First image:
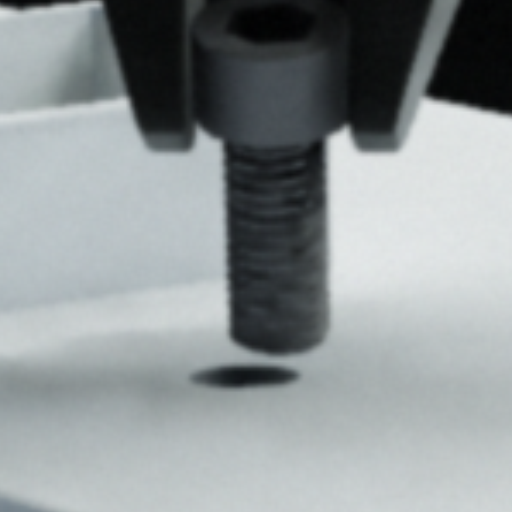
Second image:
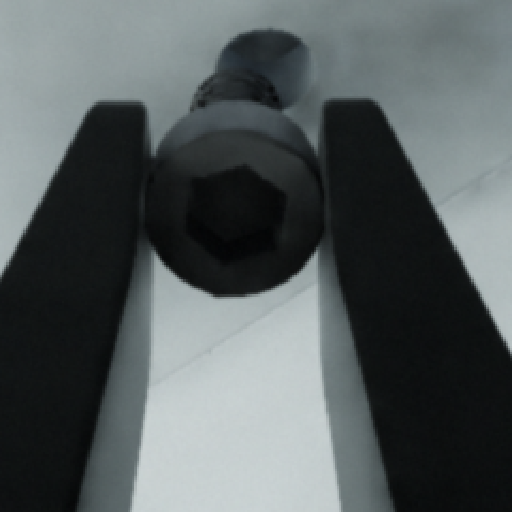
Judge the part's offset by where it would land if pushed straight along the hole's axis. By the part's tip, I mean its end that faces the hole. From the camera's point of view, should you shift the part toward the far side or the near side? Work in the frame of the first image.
The near side

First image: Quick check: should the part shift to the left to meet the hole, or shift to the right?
It should shift to the left.

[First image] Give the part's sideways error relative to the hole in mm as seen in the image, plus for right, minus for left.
+3 mm

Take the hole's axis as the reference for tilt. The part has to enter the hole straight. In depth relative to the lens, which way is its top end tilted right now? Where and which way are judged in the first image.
Toward the lens

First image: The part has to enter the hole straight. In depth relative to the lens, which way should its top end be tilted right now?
Away from the lens

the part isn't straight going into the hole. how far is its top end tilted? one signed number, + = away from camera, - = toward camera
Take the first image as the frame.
-18°
